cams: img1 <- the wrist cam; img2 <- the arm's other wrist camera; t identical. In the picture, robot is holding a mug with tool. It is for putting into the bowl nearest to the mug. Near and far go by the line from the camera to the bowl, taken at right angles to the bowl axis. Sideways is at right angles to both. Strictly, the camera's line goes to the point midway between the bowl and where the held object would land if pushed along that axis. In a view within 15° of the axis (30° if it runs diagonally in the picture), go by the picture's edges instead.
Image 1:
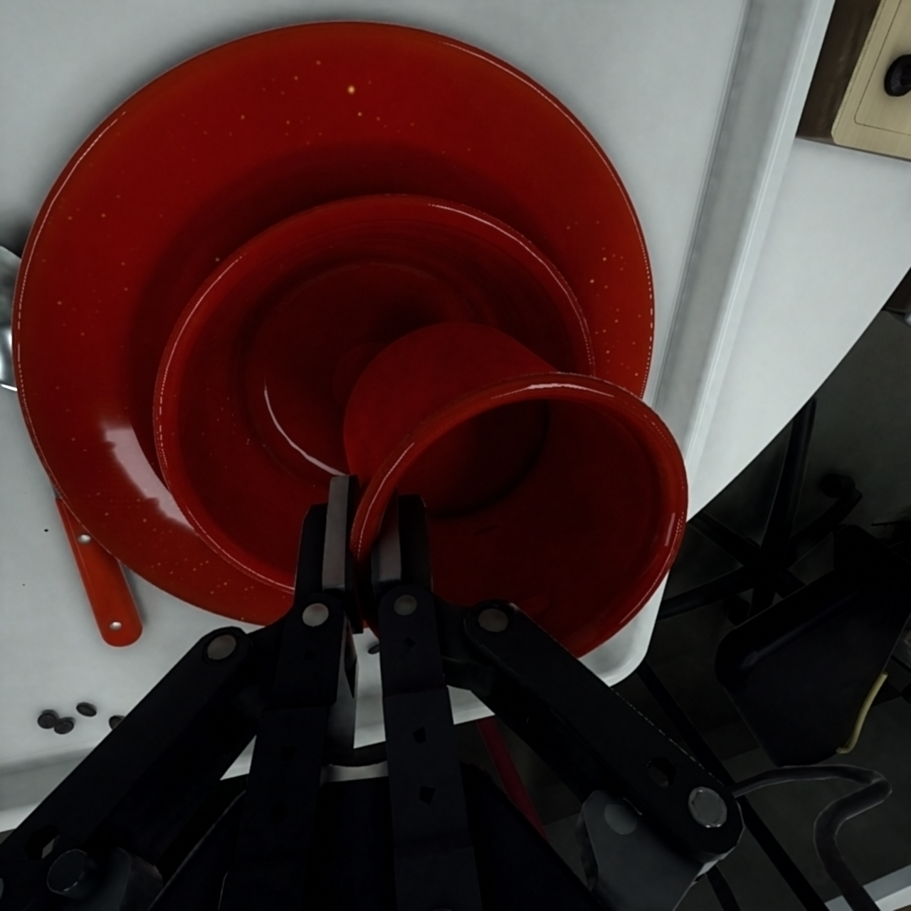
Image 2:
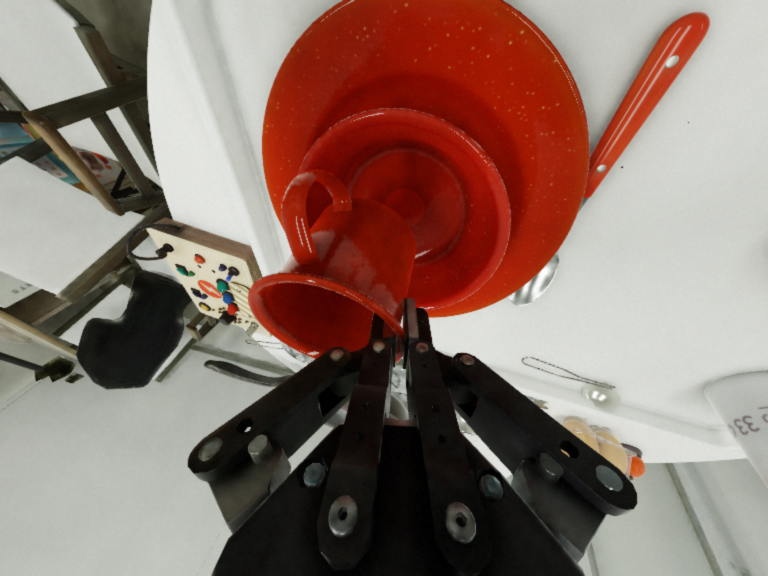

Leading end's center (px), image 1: [450, 426]
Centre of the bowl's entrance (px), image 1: [397, 433]
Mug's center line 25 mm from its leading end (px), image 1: [468, 454]
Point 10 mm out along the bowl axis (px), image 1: [404, 445]
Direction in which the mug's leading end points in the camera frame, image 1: [-0.26, -0.42, 0.87]
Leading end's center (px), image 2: [366, 244]
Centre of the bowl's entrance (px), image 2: [391, 241]
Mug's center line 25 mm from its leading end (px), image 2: [356, 265]
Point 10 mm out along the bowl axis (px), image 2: [388, 248]
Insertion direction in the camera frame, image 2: [0.27, -0.67, 0.69]
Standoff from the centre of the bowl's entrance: 6 mm
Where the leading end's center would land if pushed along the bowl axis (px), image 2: [368, 240]
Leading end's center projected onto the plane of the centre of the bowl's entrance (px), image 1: [445, 419]

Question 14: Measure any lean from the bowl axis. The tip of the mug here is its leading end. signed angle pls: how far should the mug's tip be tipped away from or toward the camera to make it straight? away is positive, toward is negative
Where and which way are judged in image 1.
-5°

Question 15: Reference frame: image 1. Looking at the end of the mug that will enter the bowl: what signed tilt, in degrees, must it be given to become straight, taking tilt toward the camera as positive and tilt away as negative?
5°

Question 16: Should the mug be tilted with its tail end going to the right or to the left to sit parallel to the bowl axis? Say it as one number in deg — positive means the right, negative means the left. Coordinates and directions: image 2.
-4

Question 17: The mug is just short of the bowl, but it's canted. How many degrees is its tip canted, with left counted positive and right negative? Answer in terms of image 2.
+4°

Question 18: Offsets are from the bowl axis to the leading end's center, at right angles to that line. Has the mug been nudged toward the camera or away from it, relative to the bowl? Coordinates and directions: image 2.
Away from it

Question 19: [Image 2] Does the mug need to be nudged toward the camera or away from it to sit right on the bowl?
Toward it
